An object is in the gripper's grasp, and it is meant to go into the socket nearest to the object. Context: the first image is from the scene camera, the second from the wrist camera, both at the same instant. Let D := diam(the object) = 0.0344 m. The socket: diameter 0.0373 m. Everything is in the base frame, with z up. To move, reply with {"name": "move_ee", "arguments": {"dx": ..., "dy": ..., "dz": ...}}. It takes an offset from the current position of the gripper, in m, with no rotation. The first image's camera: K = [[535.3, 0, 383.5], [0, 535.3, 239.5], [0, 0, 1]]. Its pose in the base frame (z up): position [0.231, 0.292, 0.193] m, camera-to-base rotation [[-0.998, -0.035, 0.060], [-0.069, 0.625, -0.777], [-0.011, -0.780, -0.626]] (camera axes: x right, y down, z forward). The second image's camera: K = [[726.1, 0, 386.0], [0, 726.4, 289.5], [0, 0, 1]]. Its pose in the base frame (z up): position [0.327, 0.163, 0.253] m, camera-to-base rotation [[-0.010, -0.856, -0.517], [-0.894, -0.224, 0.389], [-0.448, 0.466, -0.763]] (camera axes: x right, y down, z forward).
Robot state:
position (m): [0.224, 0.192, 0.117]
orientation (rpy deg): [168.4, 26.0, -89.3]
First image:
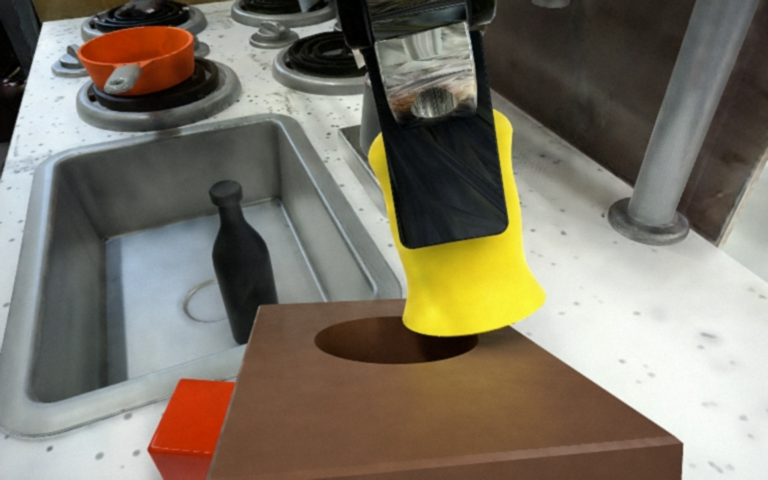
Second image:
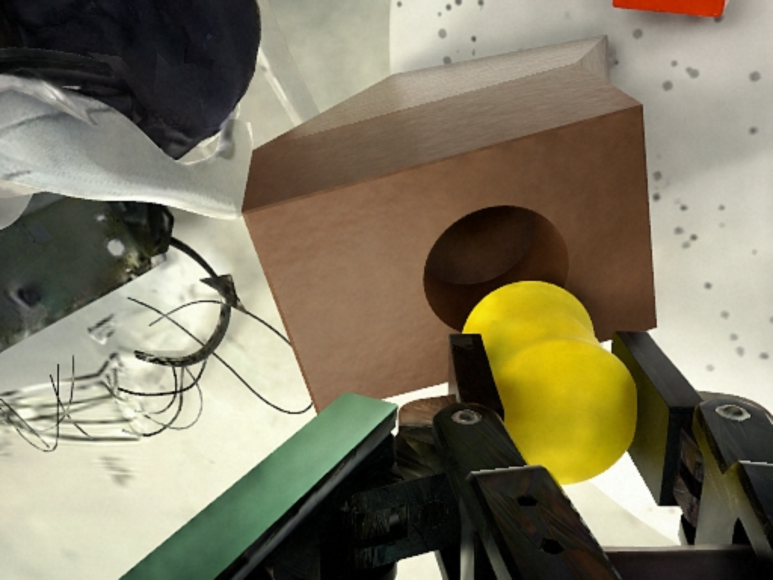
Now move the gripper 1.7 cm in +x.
{"name": "move_ee", "arguments": {"dx": 0.017, "dy": 0.000, "dz": 0.000}}
